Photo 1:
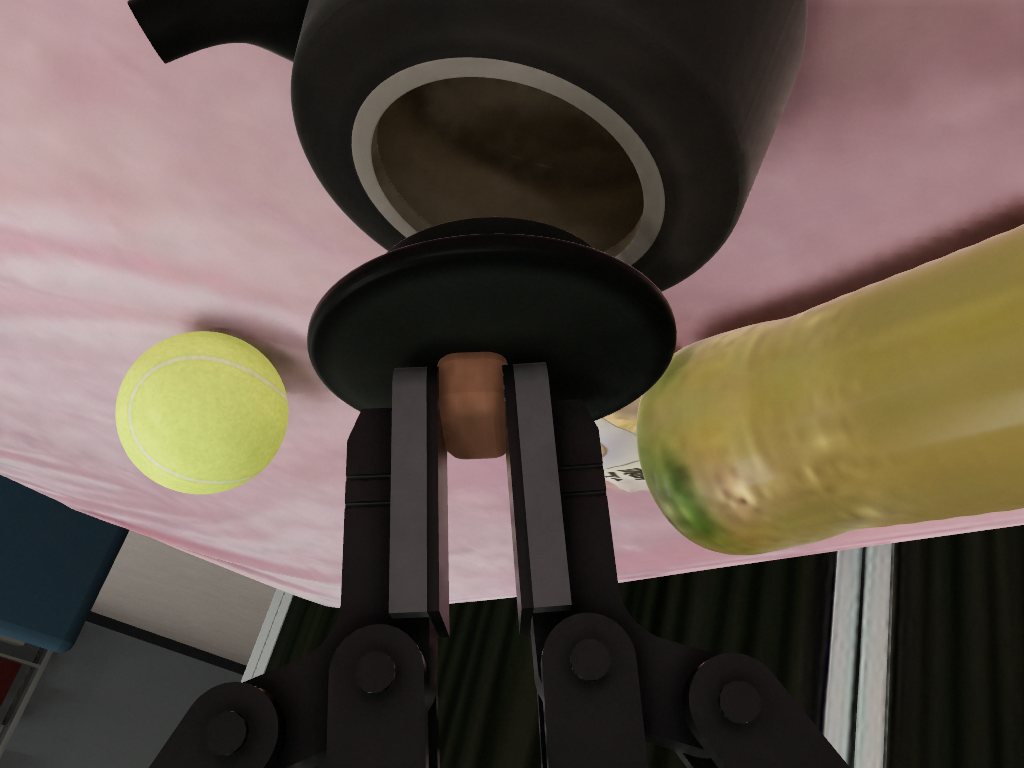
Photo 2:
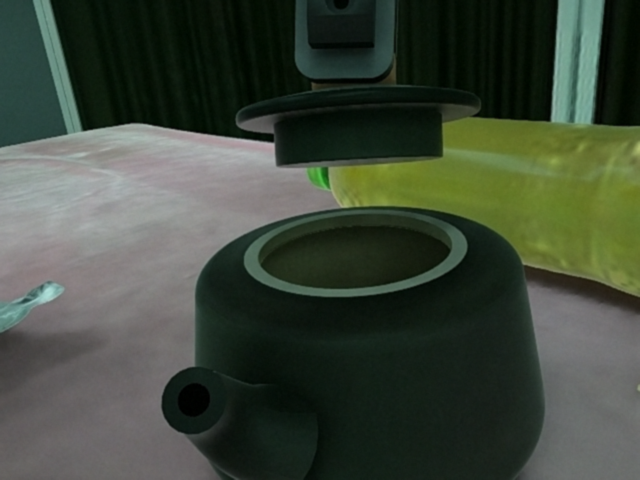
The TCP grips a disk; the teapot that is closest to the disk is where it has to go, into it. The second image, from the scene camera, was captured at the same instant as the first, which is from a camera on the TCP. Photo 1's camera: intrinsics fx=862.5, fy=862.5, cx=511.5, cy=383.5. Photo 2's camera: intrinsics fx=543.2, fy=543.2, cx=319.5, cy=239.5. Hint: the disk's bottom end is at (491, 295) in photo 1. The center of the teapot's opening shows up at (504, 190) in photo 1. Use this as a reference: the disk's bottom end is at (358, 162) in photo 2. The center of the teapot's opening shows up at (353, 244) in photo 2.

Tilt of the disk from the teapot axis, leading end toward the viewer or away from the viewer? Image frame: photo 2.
Toward
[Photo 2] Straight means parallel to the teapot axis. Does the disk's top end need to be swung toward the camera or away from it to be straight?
The top end needs to be swung toward the camera.
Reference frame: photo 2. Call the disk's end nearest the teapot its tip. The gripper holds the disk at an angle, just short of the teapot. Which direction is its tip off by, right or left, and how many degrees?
Left, 2 degrees
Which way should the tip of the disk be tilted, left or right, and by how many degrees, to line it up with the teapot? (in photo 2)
Right, 2 degrees
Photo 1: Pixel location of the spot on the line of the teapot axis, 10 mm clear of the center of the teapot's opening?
(491, 232)
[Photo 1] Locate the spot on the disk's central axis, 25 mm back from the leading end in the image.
(494, 425)
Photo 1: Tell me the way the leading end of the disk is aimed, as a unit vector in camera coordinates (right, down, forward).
[-0.03, -0.87, 0.49]
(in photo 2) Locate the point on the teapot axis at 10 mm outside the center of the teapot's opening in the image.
(350, 208)
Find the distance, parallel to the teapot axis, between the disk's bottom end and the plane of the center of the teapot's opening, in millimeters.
21.2 mm
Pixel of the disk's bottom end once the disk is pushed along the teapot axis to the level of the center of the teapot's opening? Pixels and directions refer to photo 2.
(364, 240)
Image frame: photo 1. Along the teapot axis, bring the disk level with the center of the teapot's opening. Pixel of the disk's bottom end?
(520, 203)
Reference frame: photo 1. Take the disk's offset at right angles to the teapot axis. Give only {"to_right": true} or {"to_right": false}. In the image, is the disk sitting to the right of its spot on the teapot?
{"to_right": true}
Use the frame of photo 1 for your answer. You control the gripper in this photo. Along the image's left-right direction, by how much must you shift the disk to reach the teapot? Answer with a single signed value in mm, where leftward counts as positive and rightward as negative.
+3.4 mm
